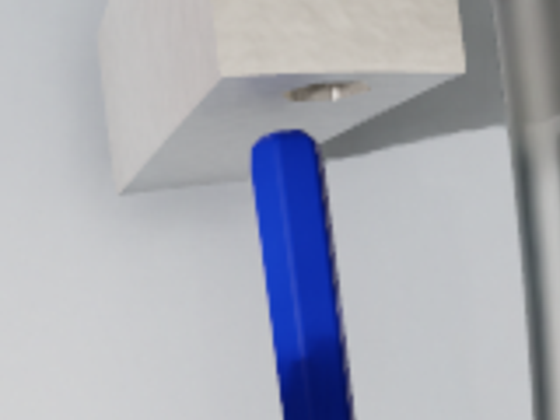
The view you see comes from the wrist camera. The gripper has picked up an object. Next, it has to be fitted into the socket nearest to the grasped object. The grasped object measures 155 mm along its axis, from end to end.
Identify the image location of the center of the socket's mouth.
x=326, y=91
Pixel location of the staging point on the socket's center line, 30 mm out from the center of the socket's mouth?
x=362, y=418
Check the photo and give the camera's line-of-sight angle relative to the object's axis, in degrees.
78.5°
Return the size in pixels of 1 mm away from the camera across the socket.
2.2
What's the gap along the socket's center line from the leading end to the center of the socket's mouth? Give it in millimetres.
4 mm
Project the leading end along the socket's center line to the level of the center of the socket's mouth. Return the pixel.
x=278, y=96
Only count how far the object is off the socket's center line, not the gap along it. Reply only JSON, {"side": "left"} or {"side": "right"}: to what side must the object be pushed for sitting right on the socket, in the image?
{"side": "right"}
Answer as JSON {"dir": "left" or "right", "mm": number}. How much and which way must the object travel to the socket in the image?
{"dir": "right", "mm": 4}
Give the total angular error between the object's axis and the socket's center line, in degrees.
2.0°
